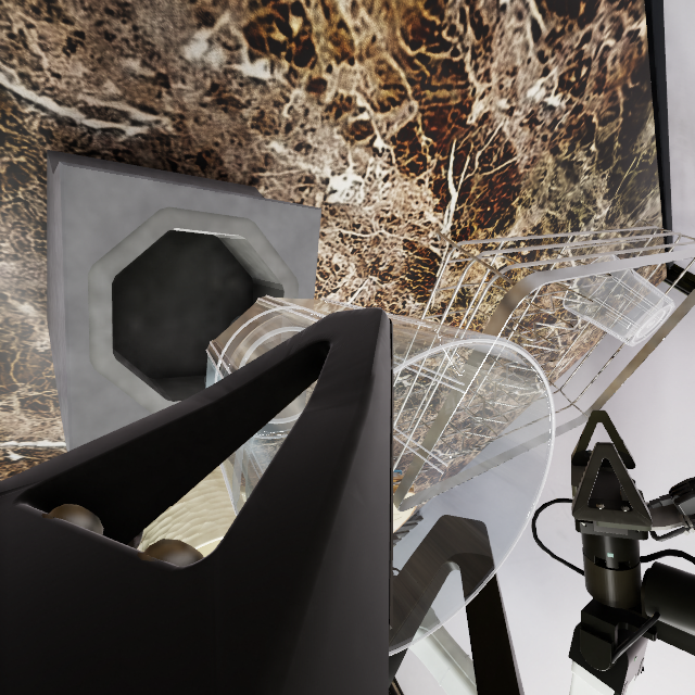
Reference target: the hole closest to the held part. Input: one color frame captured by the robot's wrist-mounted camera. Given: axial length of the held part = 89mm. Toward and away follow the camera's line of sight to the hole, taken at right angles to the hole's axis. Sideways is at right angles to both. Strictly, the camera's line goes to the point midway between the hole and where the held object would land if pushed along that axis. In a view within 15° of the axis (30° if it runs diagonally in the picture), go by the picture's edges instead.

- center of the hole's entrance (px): (207, 318)
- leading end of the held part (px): (285, 374)
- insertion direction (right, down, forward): [-0.58, -0.22, 0.78]
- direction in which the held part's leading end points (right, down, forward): [-0.51, -0.30, 0.80]
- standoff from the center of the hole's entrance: 37.8 mm
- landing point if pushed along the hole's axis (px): (247, 352)
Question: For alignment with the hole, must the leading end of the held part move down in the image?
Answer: no
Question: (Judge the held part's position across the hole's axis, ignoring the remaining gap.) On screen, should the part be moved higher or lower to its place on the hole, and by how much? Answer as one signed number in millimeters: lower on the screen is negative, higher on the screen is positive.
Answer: +4.7 mm
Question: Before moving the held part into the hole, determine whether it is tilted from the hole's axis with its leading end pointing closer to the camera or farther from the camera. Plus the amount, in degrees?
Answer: 1 degree farther
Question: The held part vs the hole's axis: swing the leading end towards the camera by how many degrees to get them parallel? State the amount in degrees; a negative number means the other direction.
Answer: 1
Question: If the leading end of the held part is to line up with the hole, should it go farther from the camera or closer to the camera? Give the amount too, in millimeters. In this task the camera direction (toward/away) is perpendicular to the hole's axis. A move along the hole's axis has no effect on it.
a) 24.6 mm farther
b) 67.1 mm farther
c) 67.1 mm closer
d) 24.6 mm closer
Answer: d
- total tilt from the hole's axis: 6 degrees
